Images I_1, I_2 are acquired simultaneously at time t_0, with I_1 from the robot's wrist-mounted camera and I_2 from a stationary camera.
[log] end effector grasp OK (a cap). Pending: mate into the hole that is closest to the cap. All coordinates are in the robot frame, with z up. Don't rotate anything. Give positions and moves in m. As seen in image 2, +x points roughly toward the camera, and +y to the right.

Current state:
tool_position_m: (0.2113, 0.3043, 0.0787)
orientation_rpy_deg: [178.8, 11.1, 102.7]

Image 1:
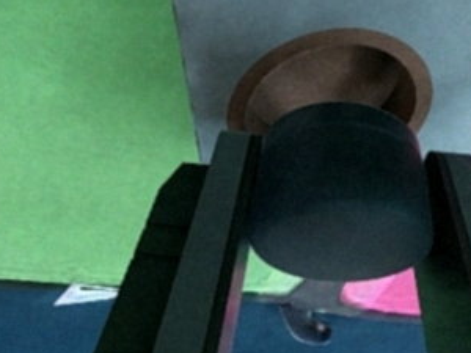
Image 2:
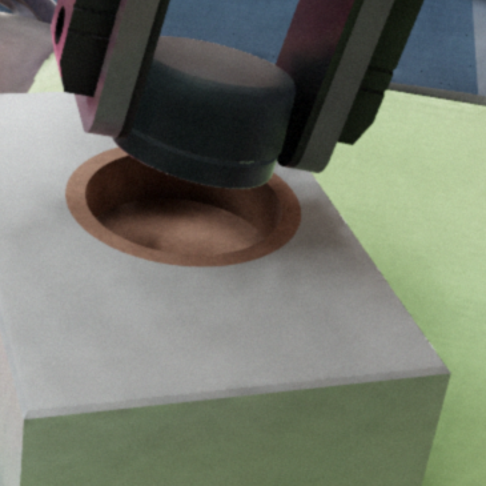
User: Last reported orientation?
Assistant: [178.8, 11.1, 102.7]
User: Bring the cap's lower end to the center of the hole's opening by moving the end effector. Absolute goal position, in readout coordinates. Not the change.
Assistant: (0.2118, 0.3040, 0.0701)
